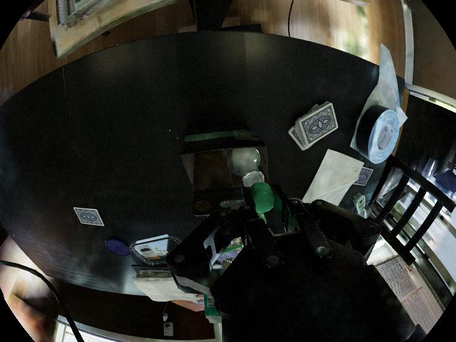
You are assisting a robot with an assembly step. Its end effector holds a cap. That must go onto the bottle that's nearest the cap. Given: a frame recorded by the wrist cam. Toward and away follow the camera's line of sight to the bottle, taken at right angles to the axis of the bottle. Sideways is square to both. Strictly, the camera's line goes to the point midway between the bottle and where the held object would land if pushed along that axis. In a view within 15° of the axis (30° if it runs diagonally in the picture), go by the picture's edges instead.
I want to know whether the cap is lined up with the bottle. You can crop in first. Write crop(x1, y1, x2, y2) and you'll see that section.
crop(200, 130, 300, 230)
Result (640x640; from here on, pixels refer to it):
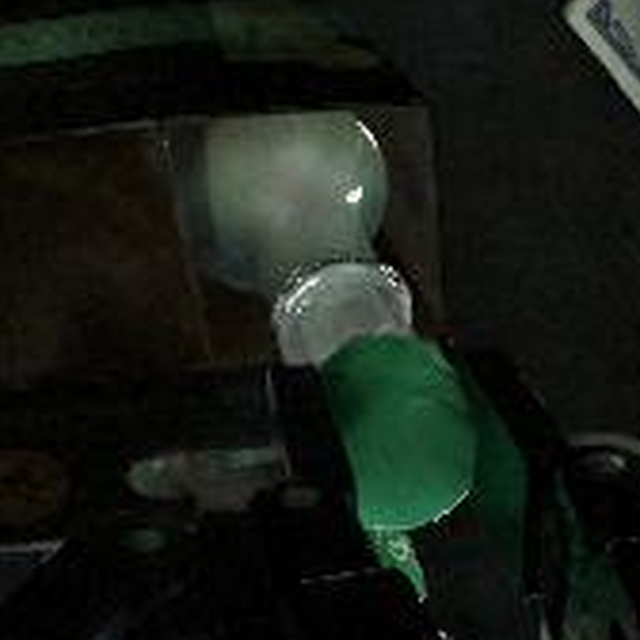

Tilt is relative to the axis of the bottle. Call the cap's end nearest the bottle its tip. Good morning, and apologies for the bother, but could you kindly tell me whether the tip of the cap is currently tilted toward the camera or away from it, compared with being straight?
Away

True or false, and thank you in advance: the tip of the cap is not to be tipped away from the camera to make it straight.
True

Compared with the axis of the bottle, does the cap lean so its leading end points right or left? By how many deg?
4.0° right

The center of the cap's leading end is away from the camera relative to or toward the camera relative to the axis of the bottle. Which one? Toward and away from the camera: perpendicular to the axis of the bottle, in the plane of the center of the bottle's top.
Toward

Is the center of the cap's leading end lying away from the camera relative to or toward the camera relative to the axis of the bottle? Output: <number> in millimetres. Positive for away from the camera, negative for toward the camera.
-4.1
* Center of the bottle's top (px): [367, 374]
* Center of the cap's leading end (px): [381, 402]
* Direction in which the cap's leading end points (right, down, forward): [-0.03, -0.43, 0.90]
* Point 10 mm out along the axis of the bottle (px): [383, 409]
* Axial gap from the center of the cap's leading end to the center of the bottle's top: 12.6 mm
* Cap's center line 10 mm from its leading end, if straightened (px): [399, 440]
